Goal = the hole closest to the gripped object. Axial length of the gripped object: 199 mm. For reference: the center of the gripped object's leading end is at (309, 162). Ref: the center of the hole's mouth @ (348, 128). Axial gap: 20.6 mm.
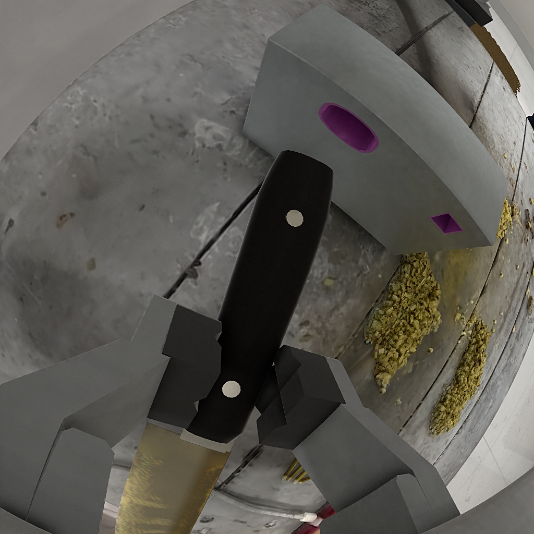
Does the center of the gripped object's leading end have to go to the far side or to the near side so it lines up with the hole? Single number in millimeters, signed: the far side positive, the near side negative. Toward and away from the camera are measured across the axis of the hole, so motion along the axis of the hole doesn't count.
+3
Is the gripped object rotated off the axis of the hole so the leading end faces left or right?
Left
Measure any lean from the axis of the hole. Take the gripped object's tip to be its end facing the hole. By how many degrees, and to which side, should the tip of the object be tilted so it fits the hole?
13° to the right
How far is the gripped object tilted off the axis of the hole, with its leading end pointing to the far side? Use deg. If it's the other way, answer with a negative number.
+4
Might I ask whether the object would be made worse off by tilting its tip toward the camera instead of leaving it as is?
No
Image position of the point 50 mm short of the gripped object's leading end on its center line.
(239, 343)
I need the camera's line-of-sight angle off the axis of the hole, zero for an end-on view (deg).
49 degrees
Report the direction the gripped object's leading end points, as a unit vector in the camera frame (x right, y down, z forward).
[0.35, -0.92, 0.17]
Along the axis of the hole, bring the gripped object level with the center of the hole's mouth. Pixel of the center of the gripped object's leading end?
(343, 117)
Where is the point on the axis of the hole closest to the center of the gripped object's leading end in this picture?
(315, 172)
